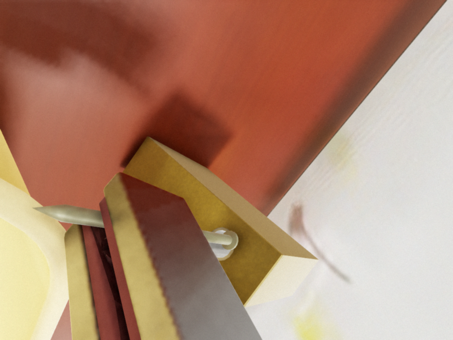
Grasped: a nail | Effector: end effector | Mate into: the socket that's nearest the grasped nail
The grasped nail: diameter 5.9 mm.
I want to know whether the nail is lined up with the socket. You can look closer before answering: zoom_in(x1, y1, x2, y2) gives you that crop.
zoom_in(190, 190, 300, 300)
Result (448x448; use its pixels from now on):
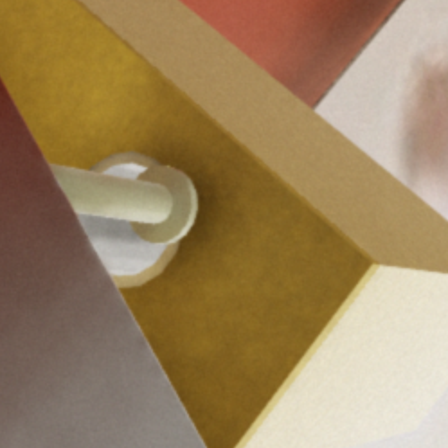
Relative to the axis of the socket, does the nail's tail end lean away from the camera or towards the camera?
Away
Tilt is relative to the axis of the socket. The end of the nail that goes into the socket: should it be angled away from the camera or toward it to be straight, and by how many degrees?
Away from the camera, 3°
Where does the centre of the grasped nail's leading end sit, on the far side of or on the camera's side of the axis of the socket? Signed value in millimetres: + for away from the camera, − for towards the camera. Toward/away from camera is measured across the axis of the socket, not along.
-6.9
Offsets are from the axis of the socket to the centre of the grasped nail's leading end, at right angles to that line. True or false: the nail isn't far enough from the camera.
True
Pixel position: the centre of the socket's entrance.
(124, 218)
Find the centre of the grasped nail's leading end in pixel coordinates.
(164, 205)
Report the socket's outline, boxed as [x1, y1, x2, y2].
[78, 163, 173, 275]
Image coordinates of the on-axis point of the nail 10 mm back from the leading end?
(92, 193)
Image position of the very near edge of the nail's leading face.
(197, 210)
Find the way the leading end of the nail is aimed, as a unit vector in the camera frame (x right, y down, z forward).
[0.52, 0.28, 0.81]
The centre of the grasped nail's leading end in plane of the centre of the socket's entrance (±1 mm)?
No
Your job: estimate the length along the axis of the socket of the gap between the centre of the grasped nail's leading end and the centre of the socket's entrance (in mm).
6.2
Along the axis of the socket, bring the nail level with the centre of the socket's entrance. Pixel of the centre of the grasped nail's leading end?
(199, 211)
